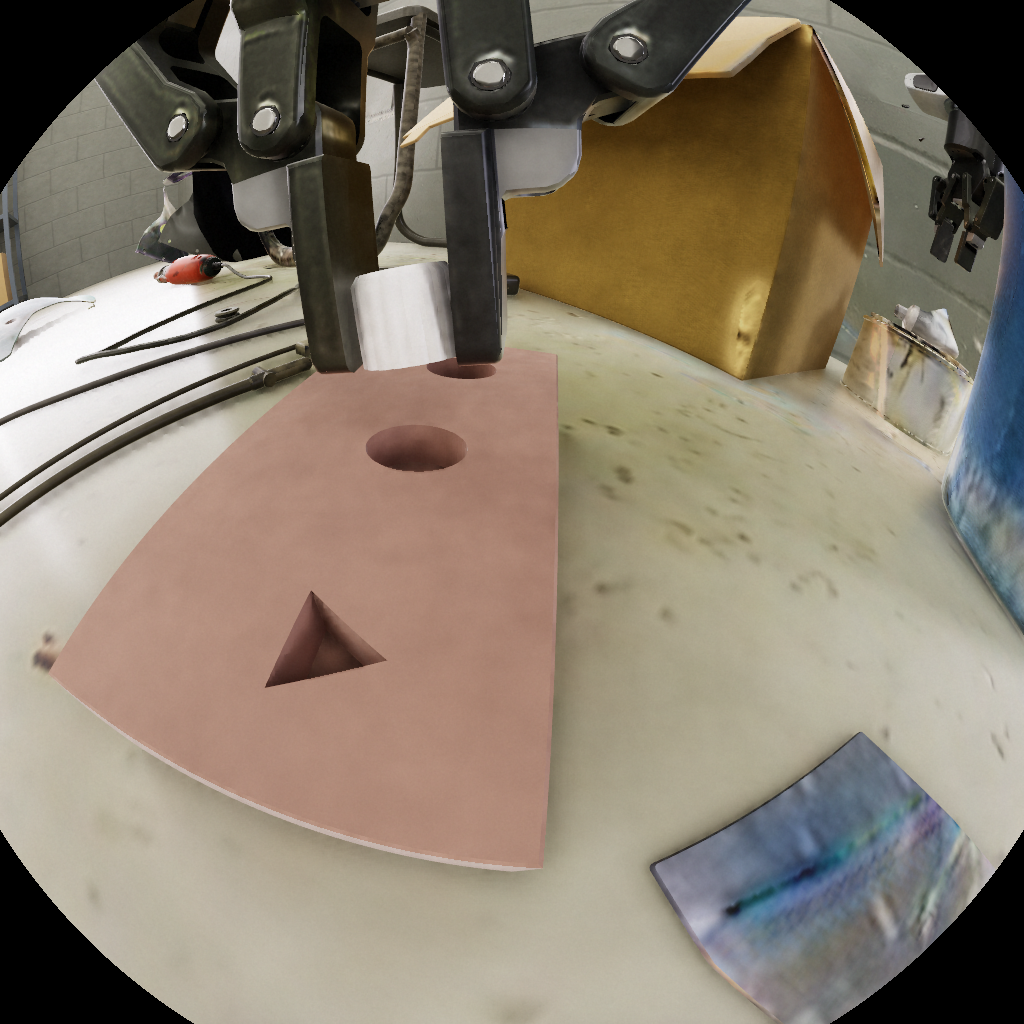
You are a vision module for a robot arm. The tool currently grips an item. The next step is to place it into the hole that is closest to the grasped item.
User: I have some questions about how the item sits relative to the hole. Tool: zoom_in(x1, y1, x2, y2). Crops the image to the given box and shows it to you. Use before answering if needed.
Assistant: zoom_in(250, 220, 540, 510)
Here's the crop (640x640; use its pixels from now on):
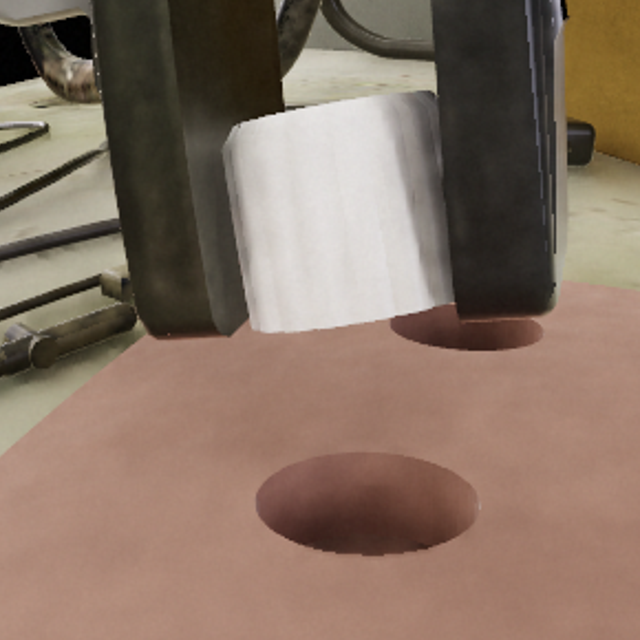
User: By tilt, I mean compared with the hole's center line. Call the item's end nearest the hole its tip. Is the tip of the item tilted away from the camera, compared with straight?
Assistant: No
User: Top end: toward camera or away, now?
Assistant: away
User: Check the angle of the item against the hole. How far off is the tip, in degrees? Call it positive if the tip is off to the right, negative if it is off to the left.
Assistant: +10.1°
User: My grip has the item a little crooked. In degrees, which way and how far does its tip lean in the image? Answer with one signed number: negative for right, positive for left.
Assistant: -10.1°
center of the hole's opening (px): [366, 498]
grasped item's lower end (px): [365, 303]
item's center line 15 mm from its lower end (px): [335, 118]
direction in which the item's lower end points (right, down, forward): [0.09, 0.83, 0.54]
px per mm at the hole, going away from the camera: 5.8
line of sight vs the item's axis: 80.2°
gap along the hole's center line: 18.4 mm
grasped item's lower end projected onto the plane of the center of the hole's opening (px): [366, 500]
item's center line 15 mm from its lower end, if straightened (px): [370, 116]
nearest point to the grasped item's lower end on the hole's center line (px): [365, 301]
